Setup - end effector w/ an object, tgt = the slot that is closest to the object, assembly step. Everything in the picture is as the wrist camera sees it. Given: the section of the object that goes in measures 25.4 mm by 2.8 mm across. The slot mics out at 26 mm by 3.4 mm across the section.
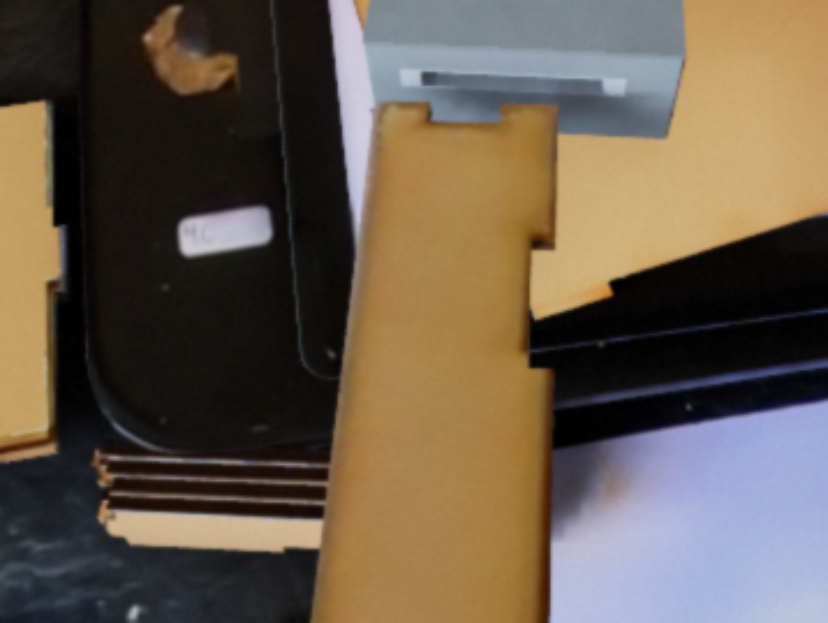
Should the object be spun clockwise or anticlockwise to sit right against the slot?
clockwise
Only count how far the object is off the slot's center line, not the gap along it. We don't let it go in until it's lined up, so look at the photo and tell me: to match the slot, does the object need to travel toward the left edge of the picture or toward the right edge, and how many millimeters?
Toward the right edge, 6.1 mm
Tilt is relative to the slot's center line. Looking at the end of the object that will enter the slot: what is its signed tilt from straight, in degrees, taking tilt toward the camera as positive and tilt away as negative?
4.5°
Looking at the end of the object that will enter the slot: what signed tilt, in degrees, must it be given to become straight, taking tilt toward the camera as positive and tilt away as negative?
-4.5°
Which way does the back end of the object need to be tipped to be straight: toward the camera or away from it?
The back end needs to be tipped toward the camera.
